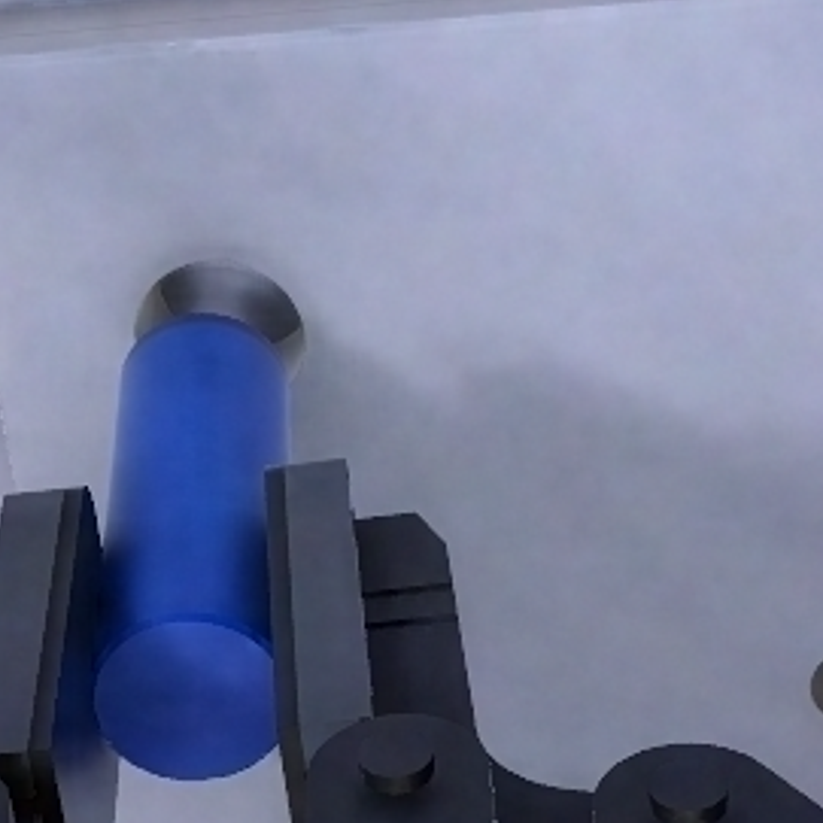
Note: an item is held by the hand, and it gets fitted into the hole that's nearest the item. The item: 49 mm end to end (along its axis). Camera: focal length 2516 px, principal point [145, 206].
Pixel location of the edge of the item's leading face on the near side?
[225, 313]

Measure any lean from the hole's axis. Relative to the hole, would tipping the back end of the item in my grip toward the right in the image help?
No

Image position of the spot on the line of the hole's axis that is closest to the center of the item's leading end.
[205, 384]

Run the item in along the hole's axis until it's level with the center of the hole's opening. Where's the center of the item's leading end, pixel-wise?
[217, 339]

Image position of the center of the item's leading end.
[204, 385]

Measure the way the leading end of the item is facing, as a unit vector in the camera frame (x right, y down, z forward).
[0.04, -0.43, 0.90]

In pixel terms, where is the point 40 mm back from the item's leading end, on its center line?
[195, 630]

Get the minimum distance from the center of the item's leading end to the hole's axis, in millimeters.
0.2 mm
